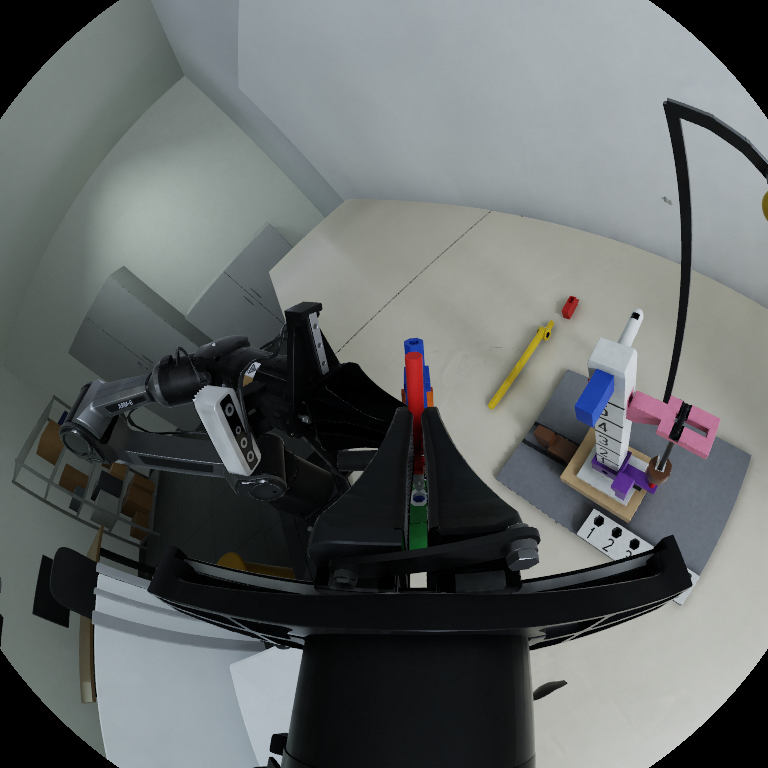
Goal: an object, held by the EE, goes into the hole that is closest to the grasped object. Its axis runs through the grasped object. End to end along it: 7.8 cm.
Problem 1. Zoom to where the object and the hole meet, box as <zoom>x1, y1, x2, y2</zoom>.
<zoom>380, 440, 480, 540</zoom>
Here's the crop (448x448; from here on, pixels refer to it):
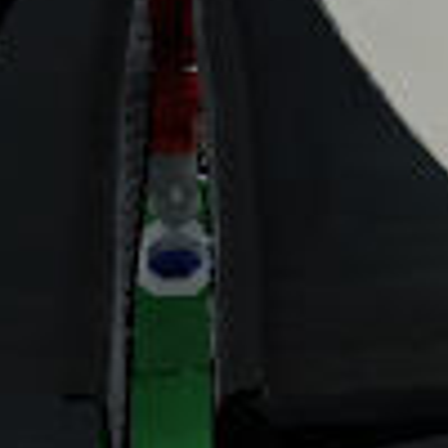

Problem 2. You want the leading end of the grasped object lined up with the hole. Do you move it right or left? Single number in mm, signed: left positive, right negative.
0

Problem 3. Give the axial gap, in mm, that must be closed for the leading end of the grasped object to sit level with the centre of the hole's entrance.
5 mm

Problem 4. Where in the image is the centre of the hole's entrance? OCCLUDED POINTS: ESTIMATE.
(174, 257)

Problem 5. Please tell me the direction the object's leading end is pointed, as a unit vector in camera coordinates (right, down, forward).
[0.09, 0.82, 0.56]

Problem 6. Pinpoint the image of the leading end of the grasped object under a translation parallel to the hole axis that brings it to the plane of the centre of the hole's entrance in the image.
(176, 246)

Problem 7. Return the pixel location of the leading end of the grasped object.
(174, 220)

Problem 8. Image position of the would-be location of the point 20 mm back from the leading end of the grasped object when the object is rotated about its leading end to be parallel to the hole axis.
(168, 108)

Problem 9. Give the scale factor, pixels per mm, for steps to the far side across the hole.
6.9

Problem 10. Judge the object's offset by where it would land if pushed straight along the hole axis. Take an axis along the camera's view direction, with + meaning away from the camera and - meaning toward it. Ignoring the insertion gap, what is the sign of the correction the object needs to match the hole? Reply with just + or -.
-

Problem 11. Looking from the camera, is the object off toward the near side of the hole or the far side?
Far side

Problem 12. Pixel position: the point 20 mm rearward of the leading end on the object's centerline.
(171, 107)

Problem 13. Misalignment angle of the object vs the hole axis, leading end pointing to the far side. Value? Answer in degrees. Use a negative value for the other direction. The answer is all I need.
0
